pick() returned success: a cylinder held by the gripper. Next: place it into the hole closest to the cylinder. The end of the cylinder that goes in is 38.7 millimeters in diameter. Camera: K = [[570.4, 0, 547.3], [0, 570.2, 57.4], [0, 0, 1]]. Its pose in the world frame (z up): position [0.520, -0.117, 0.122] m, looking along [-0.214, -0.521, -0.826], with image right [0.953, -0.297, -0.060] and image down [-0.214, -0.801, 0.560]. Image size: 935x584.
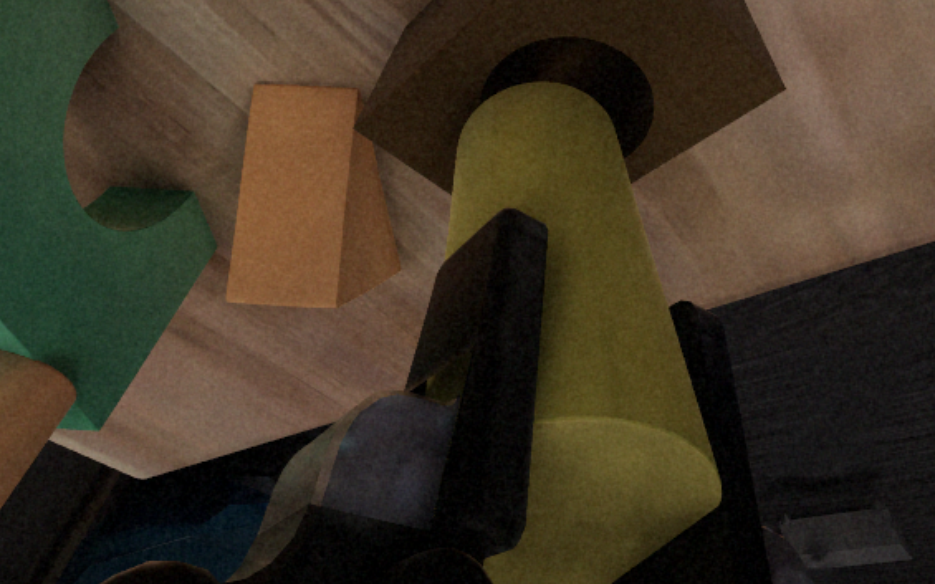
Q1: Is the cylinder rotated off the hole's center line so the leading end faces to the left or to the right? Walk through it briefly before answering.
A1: Leading end at (537, 151)
50 mm back along its center line: (551, 333)
If it were straight, that would be at (514, 360)
The difference has a component of 34.7 px to the right
At about 6.13 px/mm, that's 34.7 / 6.13 = 5.7 mm
Its rear end leans asin(5.7 / 50) = 7° that way, so its leading end points to the left
Answer: Left

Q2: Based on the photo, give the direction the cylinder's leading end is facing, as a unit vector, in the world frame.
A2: [-0.16, -0.10, -0.98]

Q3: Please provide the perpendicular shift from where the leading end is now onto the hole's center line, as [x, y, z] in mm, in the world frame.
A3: [8.9, 6.0, 0.0]

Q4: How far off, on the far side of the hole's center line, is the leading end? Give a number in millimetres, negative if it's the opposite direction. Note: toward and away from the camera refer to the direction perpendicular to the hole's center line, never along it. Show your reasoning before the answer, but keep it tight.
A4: Leading end at (537, 151), hole at (566, 111)
Gap along the axis ≈ 5.3 mm
Pushed straight in, it lands at (539, 136)
Its miss has a component of 27.3 px further from the camera
Scale that way ≈ 3.15 px/mm
Offset = 27.3 / 3.15 = 8.7 mm
Answer: 8.7

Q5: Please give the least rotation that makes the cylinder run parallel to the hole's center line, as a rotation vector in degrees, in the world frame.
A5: [6, -9, 0]

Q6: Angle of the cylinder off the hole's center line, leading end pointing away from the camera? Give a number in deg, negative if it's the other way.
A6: 9

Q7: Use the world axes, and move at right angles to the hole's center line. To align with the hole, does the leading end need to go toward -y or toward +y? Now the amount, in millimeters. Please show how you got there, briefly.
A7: Move to the right ≈ 6.2 mm, along [0.94, -0.35, 0.00]
Move further from the camera ≈ -8.7 mm, along [-0.35, -0.94, 0.00]
y: 6.2 × -0.35 + -8.7 × -0.94 = 6.0 mm
Answer: +y, 6.0 mm
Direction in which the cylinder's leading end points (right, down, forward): [-0.06, -0.43, 0.90]
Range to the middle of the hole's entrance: 13.6 cm
